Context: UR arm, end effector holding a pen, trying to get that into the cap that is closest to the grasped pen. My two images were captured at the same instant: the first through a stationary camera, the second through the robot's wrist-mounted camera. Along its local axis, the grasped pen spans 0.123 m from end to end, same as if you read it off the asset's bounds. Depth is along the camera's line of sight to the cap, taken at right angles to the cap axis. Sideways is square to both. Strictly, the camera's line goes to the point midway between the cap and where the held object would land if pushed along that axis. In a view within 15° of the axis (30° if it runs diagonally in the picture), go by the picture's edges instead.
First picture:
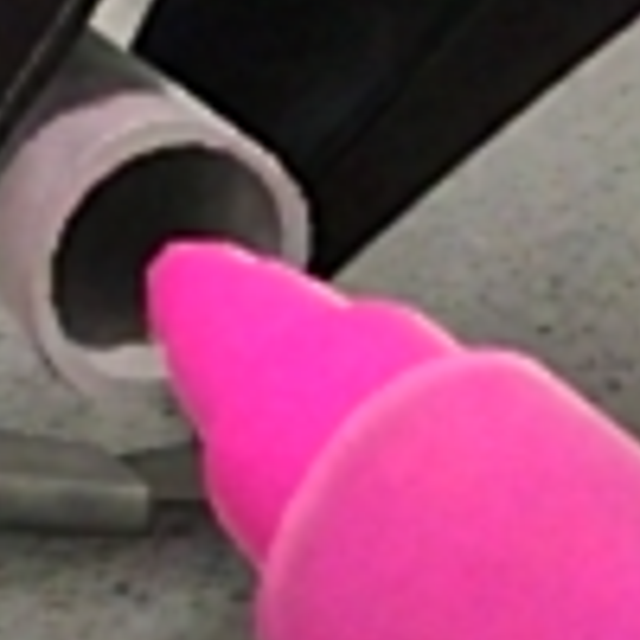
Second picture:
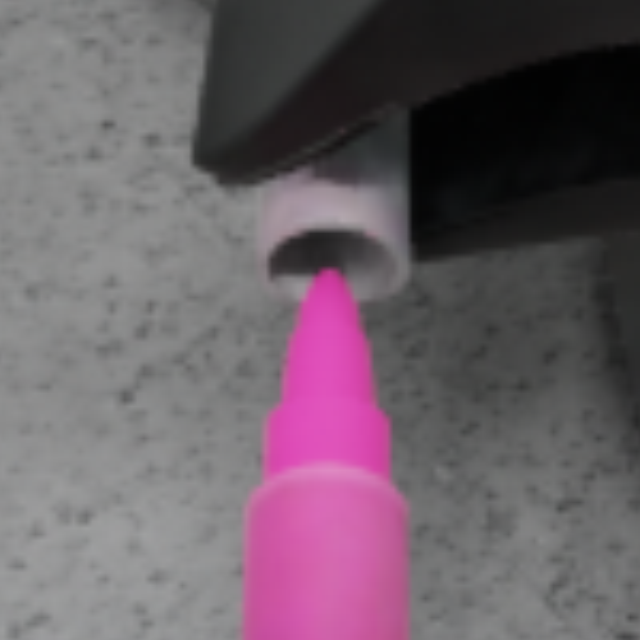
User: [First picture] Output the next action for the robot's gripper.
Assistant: It's lined up and straight, so slide it straight in.
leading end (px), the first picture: [169, 265]
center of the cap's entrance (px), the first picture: [169, 264]
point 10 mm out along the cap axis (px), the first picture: [259, 351]
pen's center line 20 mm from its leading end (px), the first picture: [370, 468]
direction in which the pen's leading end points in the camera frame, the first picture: [-0.29, -0.38, 0.88]
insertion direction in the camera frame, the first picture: [-0.29, -0.38, 0.88]
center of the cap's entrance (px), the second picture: [331, 268]
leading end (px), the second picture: [329, 272]
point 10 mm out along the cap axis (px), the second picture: [331, 356]
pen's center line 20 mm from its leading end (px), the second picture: [327, 454]
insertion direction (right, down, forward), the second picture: [-0.02, -0.94, 0.35]
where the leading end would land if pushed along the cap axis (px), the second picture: [329, 266]
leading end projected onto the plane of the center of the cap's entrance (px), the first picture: [164, 260]
